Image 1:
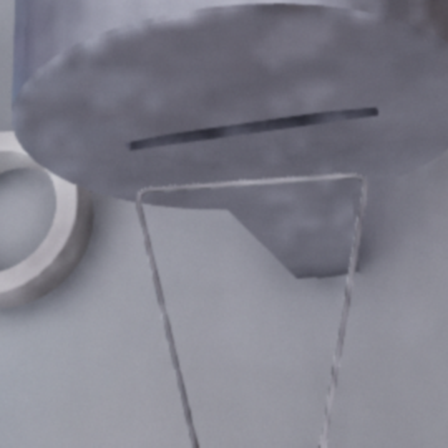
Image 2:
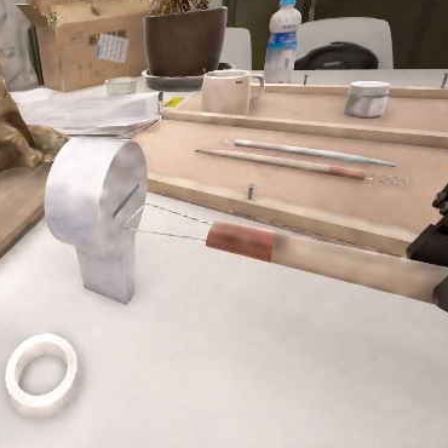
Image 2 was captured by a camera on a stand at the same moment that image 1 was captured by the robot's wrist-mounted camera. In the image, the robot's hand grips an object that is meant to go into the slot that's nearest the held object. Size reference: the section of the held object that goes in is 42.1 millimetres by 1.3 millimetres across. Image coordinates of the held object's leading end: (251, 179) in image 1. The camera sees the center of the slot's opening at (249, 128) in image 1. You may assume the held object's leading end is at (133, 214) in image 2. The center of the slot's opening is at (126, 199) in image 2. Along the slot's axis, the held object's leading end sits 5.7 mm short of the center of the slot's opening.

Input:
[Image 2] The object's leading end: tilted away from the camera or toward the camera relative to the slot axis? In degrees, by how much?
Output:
away, 1 deg

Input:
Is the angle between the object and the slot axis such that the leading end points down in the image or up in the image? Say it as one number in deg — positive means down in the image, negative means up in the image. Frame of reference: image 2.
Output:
0

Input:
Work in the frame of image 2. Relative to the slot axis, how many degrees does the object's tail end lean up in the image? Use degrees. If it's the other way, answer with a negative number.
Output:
0

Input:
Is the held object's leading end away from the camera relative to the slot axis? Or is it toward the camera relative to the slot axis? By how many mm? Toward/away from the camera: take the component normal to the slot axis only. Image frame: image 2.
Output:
away, 3.8 mm

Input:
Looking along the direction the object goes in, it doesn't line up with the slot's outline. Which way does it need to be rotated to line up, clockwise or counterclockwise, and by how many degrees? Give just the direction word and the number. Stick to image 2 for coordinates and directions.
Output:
counterclockwise 8

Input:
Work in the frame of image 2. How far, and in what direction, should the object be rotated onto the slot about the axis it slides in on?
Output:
8 degrees counterclockwise
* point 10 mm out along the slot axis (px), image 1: (252, 181)
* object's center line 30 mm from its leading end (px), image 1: (258, 342)
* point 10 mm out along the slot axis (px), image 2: (140, 202)
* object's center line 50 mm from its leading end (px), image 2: (211, 232)
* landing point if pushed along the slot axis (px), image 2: (126, 212)
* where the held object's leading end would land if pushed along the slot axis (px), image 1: (249, 150)
